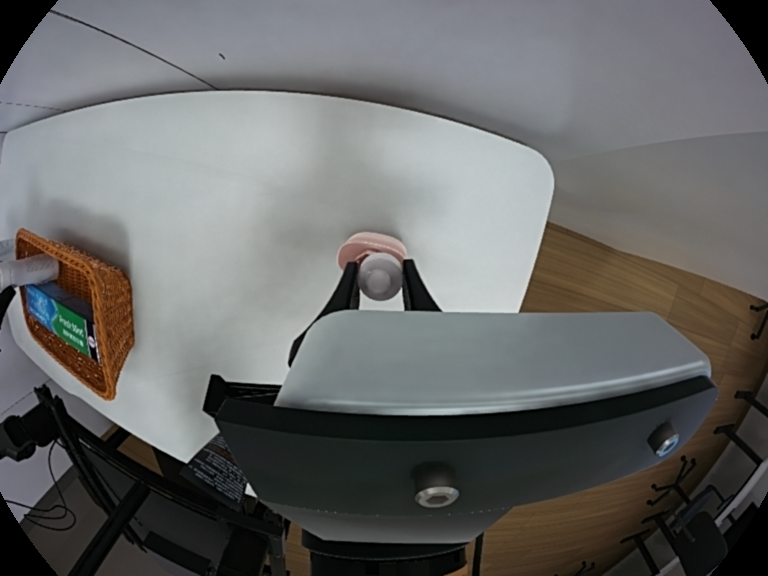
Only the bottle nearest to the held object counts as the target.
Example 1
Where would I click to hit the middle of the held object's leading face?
x=381, y=272
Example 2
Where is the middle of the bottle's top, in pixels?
x=368, y=269
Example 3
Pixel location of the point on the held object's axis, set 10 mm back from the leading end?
x=380, y=278
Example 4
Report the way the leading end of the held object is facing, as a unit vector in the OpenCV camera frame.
[0.03, -0.36, 0.93]
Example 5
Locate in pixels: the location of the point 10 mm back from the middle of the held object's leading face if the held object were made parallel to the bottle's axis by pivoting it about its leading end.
x=380, y=276
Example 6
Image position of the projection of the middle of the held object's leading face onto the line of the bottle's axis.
x=368, y=270
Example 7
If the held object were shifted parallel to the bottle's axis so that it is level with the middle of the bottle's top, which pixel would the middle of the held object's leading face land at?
x=381, y=271
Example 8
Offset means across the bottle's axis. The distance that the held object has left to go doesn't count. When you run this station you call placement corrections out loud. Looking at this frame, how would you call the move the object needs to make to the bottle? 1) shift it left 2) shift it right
1
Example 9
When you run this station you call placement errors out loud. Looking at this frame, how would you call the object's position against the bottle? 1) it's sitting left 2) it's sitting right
2
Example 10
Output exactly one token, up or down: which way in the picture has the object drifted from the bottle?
down
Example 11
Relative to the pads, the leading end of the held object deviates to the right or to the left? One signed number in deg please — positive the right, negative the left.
1.9
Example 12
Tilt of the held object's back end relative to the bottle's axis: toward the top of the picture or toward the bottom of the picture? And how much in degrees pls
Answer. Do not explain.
5.8 degrees down
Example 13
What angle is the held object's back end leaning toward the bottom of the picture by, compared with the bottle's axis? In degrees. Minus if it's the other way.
5.8
